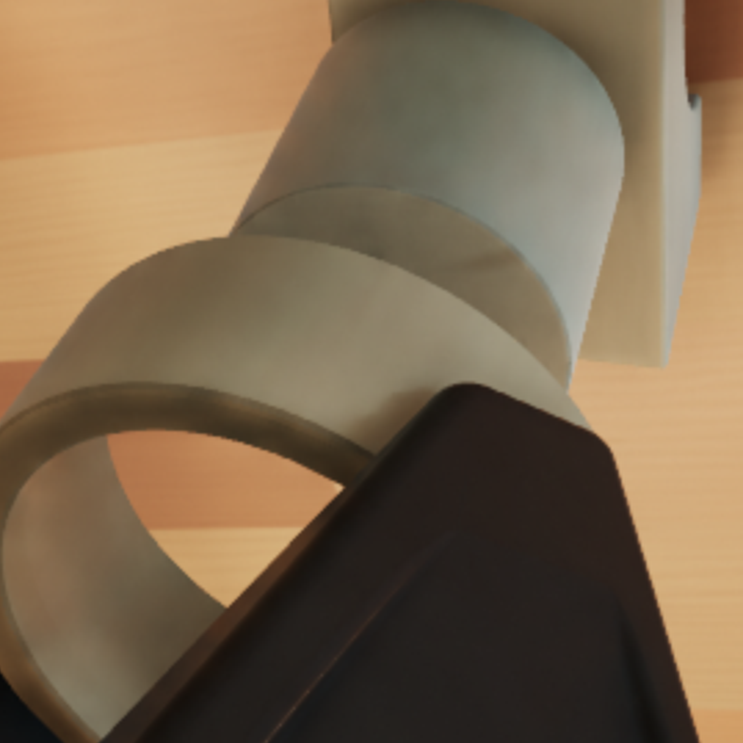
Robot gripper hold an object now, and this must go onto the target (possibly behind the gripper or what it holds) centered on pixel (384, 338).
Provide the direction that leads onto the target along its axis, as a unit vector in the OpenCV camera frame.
[0.31, -0.50, 0.81]
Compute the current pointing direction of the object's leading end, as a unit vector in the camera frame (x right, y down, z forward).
[0.39, -0.48, 0.79]
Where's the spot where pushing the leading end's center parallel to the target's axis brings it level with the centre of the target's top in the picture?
[406, 286]
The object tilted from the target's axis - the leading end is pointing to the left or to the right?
Right
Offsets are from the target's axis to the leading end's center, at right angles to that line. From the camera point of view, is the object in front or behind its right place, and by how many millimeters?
In front, 6 mm
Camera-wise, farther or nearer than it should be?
Nearer
